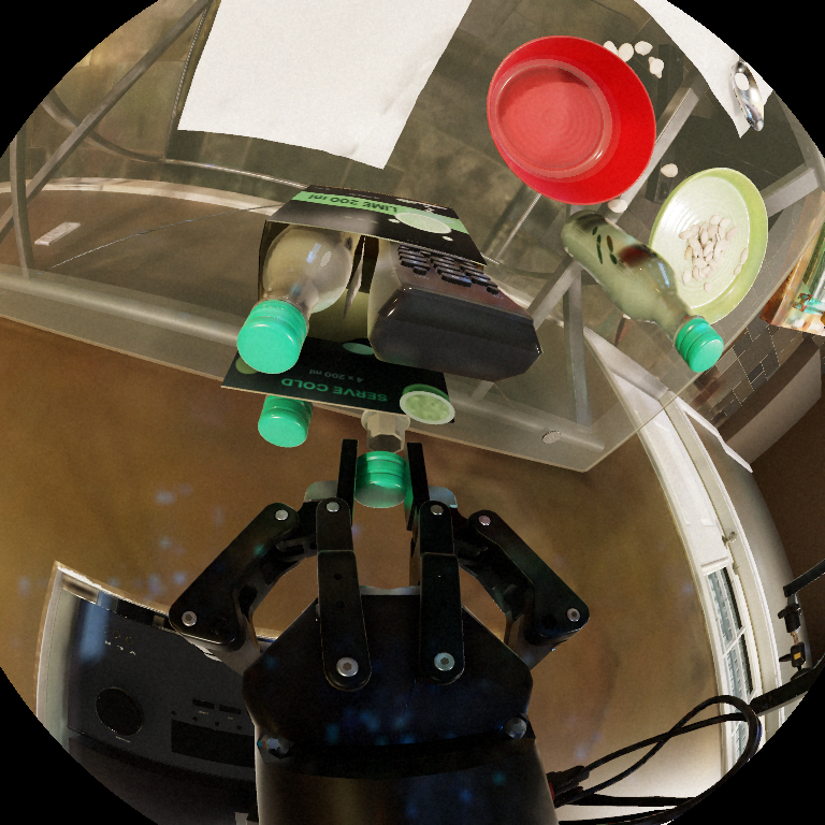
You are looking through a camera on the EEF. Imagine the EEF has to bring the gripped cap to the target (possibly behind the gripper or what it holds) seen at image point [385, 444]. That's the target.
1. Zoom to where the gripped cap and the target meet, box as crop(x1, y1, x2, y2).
crop(330, 410, 450, 530)
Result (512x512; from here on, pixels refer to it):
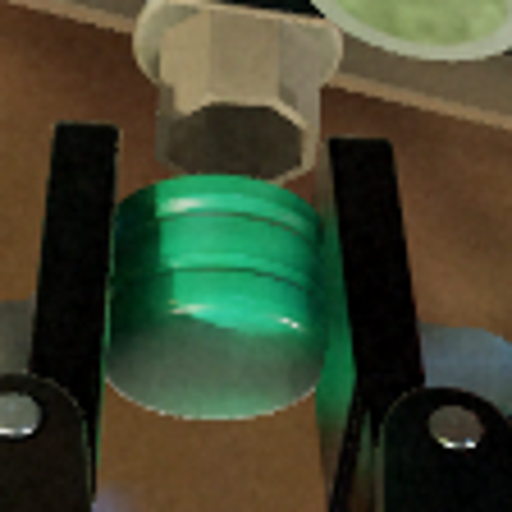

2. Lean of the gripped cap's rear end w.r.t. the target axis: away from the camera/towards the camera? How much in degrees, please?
towards, 2°

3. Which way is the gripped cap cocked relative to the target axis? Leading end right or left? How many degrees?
left, 1°

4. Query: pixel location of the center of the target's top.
(236, 145)

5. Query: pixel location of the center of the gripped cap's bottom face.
(213, 239)

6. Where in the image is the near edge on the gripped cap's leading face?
(214, 171)

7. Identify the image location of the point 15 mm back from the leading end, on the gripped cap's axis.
(214, 358)

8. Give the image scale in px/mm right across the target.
8.5

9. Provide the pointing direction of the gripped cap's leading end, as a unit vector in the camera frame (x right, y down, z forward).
[-0.06, -0.73, 0.68]

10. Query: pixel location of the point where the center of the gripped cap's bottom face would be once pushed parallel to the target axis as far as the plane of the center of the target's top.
(216, 140)
